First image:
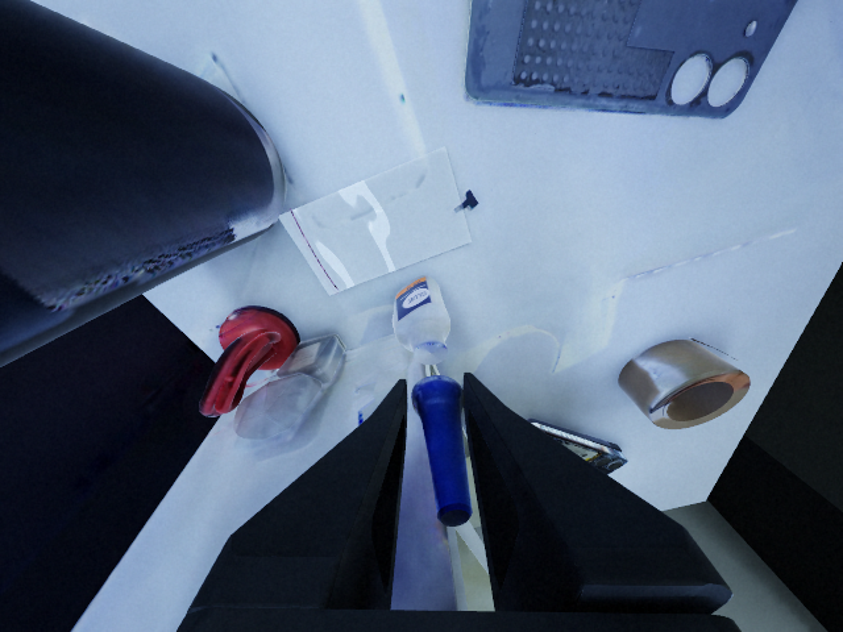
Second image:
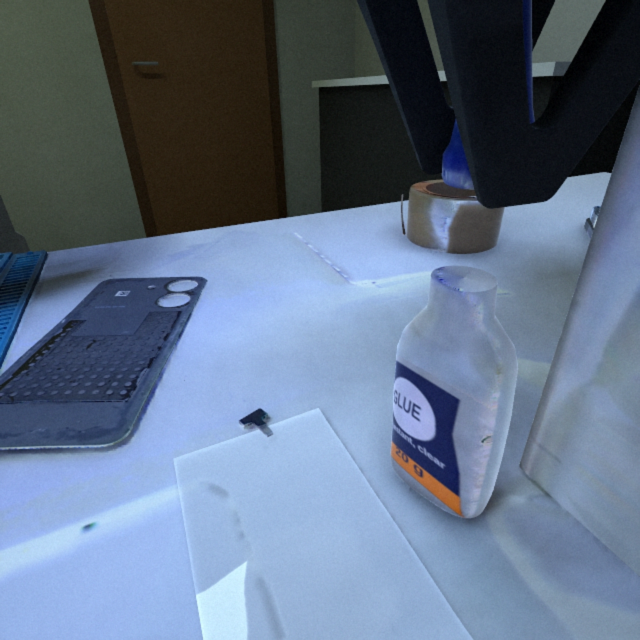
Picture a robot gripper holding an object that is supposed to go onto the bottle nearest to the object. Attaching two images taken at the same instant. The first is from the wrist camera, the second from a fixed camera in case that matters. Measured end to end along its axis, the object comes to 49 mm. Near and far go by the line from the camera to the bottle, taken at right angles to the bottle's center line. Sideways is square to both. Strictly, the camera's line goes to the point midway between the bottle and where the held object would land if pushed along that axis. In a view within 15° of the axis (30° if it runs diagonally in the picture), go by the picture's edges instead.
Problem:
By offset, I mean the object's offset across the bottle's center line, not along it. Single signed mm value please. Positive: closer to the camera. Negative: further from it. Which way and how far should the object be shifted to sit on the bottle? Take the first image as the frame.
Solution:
2.1
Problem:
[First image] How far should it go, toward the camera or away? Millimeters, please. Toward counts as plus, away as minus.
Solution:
+2.1 mm
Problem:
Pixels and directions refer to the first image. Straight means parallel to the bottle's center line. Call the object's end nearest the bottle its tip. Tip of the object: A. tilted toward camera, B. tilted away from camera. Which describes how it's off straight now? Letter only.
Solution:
B
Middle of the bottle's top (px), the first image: (430, 353)
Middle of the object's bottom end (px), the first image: (436, 393)
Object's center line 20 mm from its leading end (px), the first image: (442, 431)
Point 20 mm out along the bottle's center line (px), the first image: (435, 381)
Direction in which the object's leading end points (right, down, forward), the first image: [-0.05, -0.42, 0.91]
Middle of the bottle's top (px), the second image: (463, 277)
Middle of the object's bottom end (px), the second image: (488, 176)
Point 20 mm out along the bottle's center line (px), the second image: (476, 200)
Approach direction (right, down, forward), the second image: [0.03, 0.87, 0.49]
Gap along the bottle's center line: 25.4 mm
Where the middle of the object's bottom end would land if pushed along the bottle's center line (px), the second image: (471, 277)
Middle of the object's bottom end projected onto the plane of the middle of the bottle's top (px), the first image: (430, 356)
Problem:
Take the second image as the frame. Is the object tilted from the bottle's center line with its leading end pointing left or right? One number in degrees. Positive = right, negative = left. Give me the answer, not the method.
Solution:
5
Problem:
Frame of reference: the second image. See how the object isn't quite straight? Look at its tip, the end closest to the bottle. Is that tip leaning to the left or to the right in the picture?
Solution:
Right
